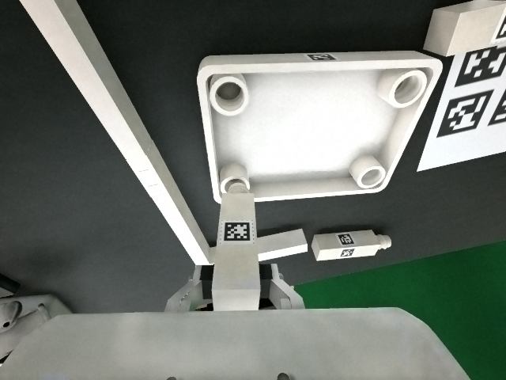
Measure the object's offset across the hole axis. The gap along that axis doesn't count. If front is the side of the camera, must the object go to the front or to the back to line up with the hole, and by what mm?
To the back, 4 mm.
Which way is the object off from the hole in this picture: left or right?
right
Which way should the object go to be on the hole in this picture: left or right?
left
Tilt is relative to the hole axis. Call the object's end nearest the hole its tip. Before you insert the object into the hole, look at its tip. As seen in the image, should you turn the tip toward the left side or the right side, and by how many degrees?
The left side, 4 degrees
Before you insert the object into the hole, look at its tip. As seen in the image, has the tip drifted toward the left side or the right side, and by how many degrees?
The right side, 4 degrees
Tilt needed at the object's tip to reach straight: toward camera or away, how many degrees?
Toward, 5°
